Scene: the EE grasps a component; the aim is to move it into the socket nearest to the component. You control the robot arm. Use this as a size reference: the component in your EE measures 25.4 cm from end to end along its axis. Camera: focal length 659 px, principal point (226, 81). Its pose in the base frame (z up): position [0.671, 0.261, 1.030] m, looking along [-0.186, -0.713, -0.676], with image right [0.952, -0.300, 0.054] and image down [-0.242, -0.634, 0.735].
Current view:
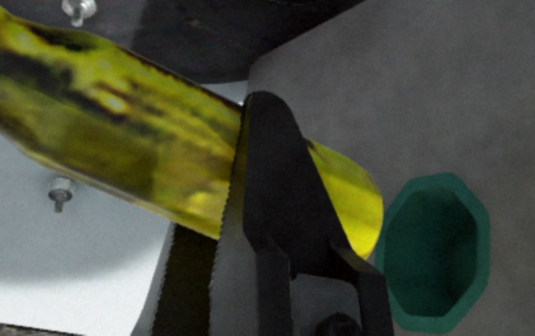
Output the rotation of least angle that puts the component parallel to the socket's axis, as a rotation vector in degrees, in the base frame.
[8, 8, 0]
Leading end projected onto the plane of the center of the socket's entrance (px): (439, 254)
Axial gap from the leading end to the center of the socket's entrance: 0.0205 m
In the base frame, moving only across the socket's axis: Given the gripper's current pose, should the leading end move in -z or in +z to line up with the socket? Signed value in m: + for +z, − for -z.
-0.0021
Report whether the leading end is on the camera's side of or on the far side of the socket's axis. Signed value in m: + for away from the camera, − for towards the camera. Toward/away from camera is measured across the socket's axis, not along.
-0.0035
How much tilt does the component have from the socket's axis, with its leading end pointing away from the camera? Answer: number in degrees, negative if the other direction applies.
-7
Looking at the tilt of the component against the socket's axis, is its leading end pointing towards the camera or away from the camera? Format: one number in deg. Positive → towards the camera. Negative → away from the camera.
7
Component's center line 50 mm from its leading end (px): (116, 119)
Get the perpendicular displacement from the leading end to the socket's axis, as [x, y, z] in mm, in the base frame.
[-2.0, -1.9, -2.1]
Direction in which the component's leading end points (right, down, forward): [0.86, 0.44, 0.26]
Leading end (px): (358, 232)
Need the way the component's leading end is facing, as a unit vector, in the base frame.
[0.67, -0.72, 0.19]
